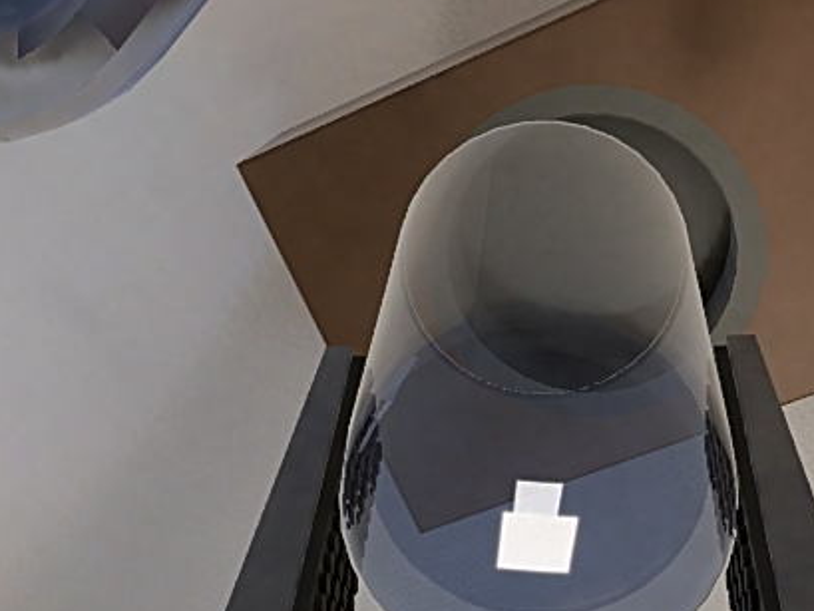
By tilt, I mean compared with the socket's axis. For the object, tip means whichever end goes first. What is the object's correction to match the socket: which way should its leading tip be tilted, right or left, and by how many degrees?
Right, 3 degrees

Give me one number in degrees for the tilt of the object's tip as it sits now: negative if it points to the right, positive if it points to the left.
+3°

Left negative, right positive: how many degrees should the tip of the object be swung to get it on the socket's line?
3°

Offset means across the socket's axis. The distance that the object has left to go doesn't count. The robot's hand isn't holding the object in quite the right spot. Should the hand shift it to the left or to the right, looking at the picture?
It should shift it to the right.
